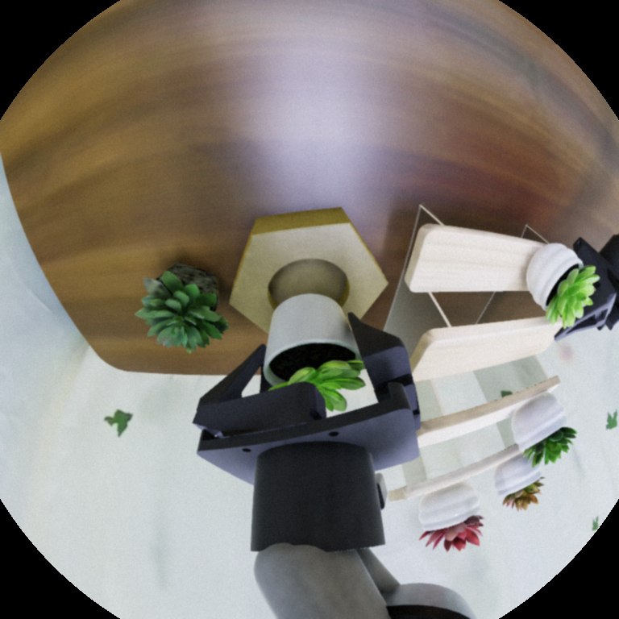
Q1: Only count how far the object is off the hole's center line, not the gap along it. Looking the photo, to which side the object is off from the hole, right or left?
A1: Left
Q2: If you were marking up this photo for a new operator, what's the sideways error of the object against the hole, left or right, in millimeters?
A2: Left, 4 mm
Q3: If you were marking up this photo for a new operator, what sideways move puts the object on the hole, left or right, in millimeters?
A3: Right, 4 mm
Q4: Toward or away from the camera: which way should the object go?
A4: Toward the camera
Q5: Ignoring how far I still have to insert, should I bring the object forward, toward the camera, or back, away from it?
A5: I should bring it forward.
